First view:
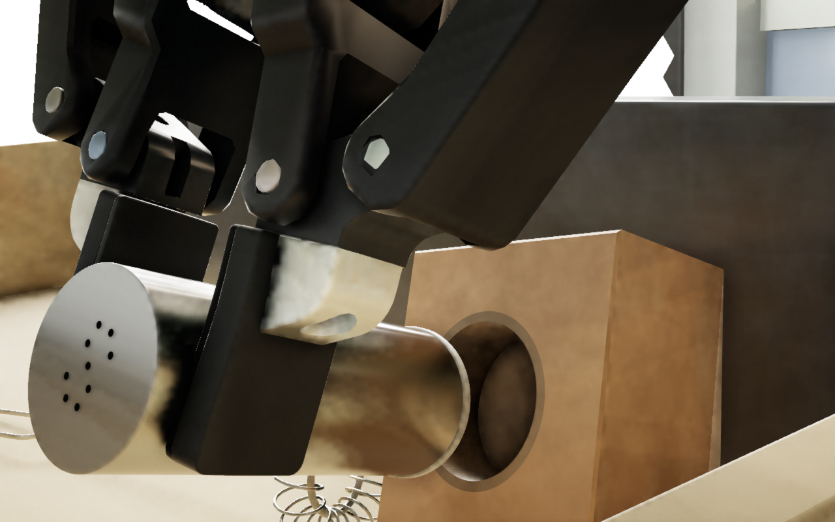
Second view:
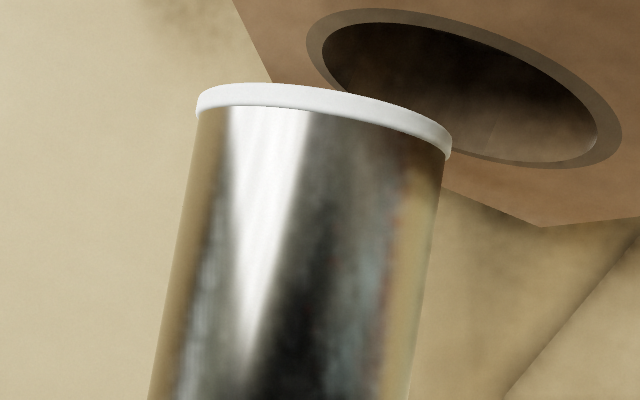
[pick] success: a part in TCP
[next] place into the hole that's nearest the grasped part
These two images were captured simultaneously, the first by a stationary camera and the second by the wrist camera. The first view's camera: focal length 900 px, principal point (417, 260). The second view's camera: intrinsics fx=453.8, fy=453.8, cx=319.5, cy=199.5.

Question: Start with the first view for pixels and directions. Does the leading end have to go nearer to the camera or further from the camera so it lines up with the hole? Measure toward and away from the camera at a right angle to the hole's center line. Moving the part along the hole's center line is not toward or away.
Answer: Nearer

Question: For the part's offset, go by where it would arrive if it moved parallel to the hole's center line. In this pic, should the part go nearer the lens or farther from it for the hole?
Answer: Nearer

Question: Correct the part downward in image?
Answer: No

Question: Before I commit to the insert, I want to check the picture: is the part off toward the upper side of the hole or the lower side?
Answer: It's off toward the lower side in the picture.

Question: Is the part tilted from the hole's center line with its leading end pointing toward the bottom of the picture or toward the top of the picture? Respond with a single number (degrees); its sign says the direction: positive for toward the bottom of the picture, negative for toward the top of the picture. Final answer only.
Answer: -1

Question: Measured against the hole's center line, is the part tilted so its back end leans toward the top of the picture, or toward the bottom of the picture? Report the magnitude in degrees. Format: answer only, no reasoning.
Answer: Down, 1°

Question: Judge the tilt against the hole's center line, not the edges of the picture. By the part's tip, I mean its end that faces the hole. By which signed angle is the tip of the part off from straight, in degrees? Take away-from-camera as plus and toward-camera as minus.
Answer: +14°

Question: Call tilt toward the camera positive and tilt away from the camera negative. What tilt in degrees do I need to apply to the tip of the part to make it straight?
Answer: +14°

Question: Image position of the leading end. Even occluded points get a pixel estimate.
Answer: (408, 401)

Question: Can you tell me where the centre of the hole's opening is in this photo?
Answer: (477, 399)

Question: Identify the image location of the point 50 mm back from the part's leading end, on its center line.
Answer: (237, 380)

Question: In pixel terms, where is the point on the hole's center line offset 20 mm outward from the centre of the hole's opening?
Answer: (404, 386)

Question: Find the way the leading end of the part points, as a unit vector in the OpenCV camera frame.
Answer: [0.59, 0.20, 0.78]

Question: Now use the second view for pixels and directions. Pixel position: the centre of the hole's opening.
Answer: (446, 104)

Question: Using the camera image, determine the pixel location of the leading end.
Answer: (324, 125)

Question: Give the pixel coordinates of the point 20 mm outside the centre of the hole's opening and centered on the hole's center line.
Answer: (383, 250)

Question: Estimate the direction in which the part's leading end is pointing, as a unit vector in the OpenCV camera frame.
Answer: [0.16, -0.98, 0.06]

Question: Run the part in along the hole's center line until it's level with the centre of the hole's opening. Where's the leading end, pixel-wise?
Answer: (348, 72)

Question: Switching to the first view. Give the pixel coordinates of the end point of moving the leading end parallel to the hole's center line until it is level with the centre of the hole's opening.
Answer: (434, 405)
